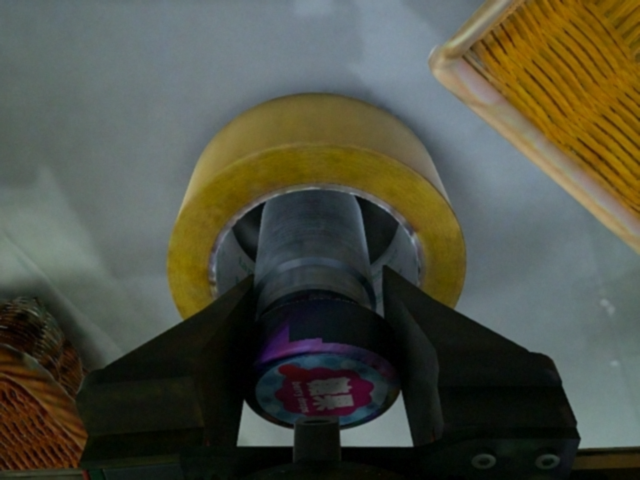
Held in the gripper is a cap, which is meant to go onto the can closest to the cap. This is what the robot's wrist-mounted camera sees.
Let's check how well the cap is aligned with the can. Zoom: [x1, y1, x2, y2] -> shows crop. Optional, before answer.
[170, 210, 440, 480]
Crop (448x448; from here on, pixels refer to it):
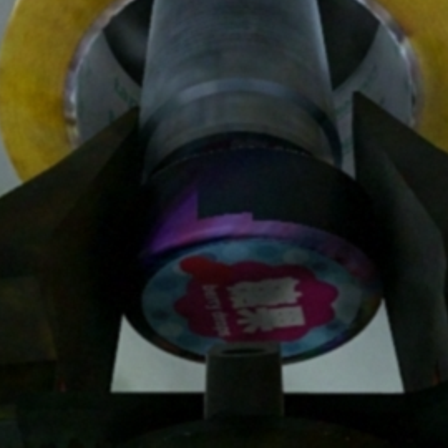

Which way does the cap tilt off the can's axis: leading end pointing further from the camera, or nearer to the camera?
Nearer

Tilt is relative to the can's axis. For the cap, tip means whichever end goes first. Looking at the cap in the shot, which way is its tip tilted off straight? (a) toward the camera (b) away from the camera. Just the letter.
a
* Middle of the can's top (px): [239, 209]
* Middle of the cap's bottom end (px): [249, 228]
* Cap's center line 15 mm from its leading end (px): [251, 294]
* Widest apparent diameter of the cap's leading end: 252 px
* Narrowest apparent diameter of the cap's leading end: 151 px
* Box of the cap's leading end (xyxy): [123, 145, 375, 297]
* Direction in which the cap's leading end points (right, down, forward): [-0.02, -0.69, 0.73]
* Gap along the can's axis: 5.4 mm
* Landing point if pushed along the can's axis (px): [248, 209]
